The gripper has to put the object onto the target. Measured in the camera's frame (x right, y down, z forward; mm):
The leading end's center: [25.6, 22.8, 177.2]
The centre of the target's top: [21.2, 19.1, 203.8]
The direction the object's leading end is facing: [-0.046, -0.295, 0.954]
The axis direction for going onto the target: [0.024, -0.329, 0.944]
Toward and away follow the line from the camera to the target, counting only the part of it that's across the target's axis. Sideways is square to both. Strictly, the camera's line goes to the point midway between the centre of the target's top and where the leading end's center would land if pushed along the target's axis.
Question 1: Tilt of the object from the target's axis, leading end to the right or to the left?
left
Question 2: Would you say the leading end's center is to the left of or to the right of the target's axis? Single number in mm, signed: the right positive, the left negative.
6
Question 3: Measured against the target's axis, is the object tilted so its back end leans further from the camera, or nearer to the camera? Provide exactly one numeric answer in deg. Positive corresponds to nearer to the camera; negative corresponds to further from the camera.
1.1
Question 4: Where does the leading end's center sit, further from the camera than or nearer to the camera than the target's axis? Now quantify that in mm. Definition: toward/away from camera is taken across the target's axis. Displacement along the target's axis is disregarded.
nearer, 4 mm
